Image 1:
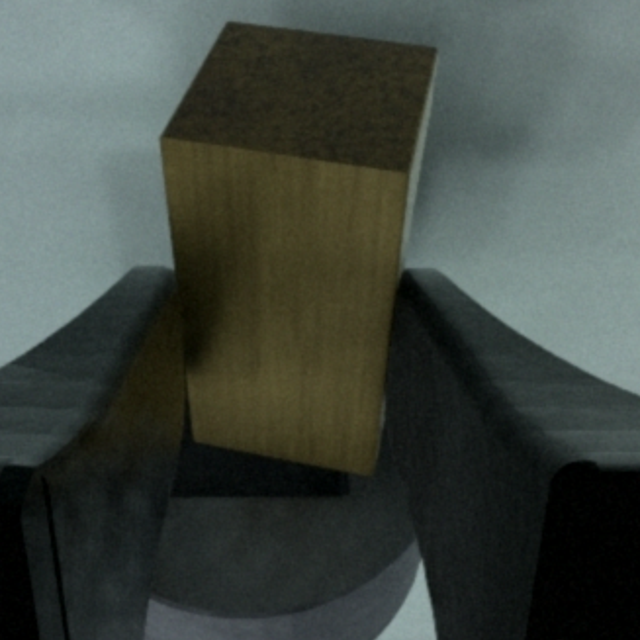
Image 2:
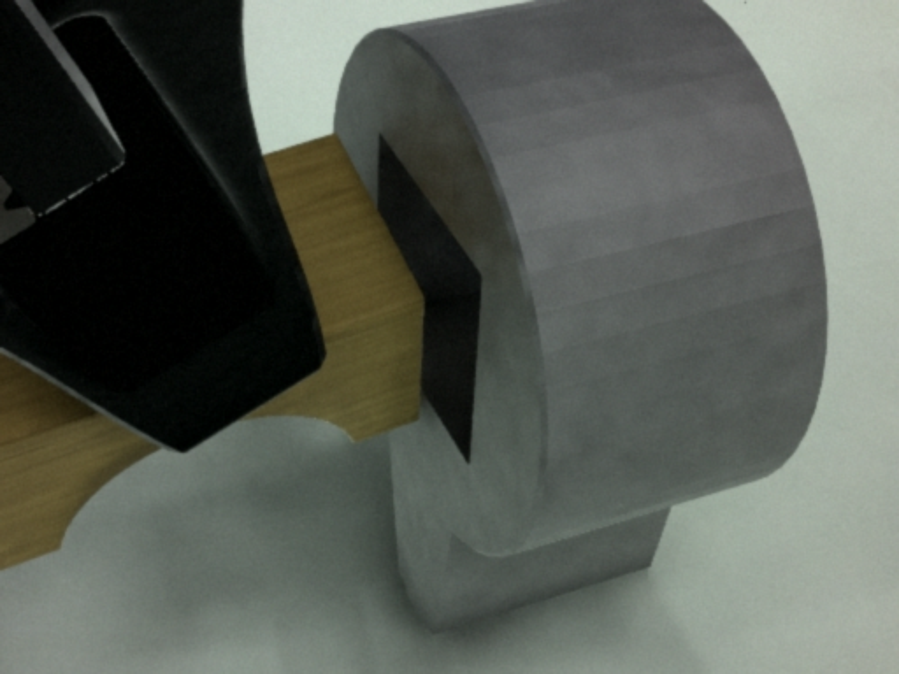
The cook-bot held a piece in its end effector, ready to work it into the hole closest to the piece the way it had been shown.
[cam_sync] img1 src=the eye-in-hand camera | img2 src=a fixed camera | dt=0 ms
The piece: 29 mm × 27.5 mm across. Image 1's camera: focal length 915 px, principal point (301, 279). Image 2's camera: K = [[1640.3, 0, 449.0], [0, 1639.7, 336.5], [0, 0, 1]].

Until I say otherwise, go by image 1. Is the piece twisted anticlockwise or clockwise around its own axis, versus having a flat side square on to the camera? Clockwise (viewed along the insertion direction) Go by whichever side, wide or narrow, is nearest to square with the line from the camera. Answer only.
Clockwise
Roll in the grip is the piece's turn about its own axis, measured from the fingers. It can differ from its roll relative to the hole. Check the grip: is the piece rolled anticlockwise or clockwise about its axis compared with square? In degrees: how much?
14° clockwise
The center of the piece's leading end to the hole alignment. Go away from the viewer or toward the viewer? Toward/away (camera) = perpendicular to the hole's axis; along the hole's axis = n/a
Toward
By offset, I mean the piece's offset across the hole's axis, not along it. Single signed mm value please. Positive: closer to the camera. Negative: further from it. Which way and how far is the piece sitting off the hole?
-2.5
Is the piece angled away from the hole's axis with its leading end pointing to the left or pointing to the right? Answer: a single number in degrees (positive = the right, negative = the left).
0
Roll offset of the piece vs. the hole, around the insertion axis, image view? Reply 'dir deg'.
cw 14
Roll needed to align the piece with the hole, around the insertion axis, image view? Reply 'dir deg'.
ccw 14
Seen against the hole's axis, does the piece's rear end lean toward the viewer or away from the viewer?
Away
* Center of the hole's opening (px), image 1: (249, 412)
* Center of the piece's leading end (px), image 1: (301, 391)
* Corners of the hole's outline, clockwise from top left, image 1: (160, 338), (340, 337), (350, 496), (145, 498)
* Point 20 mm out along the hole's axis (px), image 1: (246, 343)
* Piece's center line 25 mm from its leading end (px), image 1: (303, 283)
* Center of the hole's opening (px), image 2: (423, 298)
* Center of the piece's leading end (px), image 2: (378, 278)
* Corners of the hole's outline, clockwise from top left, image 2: (378, 130), (482, 275), (469, 467), (375, 316)
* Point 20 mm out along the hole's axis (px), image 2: (272, 334)
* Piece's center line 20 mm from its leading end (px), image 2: (233, 327)
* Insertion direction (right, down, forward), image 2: [0.92, -0.23, 0.33]
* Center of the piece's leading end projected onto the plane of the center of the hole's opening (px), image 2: (397, 274)
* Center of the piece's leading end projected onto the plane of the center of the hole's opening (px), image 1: (300, 399)
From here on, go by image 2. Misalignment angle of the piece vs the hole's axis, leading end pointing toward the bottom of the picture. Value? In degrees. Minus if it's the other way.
-5
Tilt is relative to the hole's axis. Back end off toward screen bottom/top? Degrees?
Toward screen bottom, 5°
